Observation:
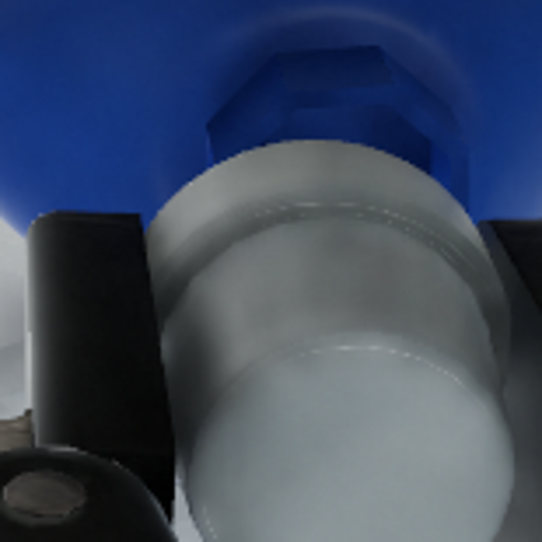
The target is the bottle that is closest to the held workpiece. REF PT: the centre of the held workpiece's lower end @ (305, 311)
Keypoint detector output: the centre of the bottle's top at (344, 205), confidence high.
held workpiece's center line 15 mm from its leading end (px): (332, 415)
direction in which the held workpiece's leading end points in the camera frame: [0.04, -0.37, 0.93]
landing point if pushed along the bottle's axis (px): (272, 199)
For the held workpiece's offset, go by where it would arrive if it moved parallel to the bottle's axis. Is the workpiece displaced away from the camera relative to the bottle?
No
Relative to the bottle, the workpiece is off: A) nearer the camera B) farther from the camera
A
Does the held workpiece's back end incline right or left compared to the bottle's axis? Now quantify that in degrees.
1 degree left
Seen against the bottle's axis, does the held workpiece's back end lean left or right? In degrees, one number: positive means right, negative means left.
-1
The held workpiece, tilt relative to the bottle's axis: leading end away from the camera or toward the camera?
away
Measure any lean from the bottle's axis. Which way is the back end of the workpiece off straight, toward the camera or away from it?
Toward the camera, by 2°.
